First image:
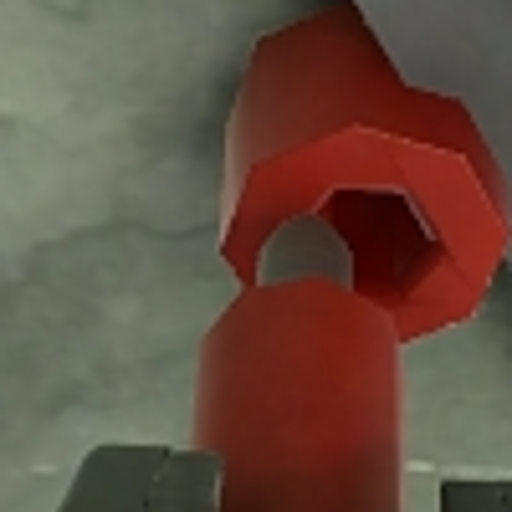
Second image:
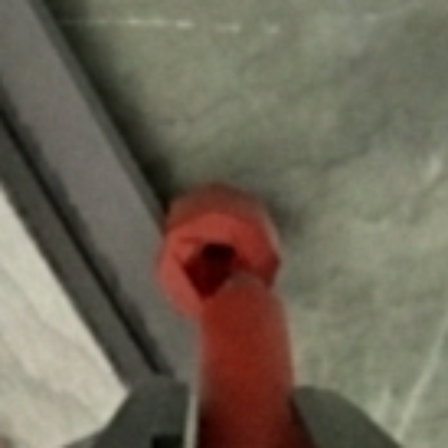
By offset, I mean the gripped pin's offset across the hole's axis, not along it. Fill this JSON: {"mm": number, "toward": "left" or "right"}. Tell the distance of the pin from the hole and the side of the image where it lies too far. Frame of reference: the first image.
{"mm": 3.8, "toward": "left"}
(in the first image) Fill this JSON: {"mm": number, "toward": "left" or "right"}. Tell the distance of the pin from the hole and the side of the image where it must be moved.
{"mm": 3.8, "toward": "right"}
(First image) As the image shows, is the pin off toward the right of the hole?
No
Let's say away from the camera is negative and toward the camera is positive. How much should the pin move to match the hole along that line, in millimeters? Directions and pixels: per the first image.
-1.7 mm
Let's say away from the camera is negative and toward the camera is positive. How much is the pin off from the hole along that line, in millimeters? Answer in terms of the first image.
+1.7 mm
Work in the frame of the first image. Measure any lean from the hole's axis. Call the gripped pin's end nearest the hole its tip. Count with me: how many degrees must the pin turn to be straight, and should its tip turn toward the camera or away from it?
3 degrees, toward the camera.
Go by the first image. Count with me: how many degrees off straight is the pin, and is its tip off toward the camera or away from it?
3 degrees, away from the camera.
